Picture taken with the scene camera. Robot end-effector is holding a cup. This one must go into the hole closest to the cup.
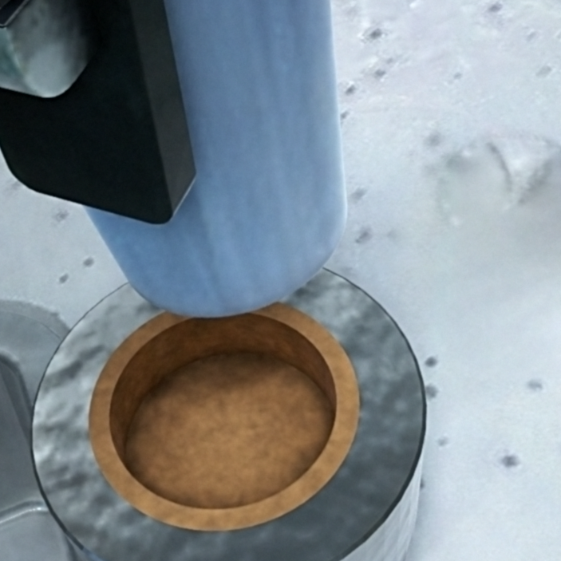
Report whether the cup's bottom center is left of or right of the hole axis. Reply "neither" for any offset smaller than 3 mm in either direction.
right
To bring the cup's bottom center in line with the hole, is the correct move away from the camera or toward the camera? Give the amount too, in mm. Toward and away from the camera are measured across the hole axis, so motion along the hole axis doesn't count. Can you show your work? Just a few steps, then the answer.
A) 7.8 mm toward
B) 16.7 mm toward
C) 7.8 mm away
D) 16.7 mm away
Bottom at (231, 231), hole at (220, 404)
Gap along the axis ≈ 25.2 mm
Pushed straight in, it lands at (248, 320)
Its miss has a component of 76.0 px away from the camera
Scale that way ≈ 4.54 px/mm
Offset = 76.0 / 4.54 = 16.7 mm
Answer: B
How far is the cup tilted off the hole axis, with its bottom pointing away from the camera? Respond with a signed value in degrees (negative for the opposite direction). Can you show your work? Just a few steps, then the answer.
If it were straight, the cup would be seen about 42° from end-on
It's seen about 47° from end-on
Its rear end leans 47 - 42 = 5° away from the camera, so its bottom points toward the camera
Answer: -5
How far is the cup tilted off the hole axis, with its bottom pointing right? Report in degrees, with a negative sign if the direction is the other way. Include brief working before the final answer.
Bottom at (231, 231)
30 mm back along its center line: (182, 80)
If it were straight, that would be at (205, 86)
The difference has a component of 22.0 px left
At about 7.26 px/mm, that's 22.0 / 7.26 = 3.0 mm
Its rear end leans asin(3.0 / 30) = 6° that way, so its bottom points right
Answer: 6
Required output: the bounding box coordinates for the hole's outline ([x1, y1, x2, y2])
[109, 311, 336, 509]
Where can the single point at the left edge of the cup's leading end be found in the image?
(122, 264)
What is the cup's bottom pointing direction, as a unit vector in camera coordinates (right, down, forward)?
[0.29, 0.57, 0.77]
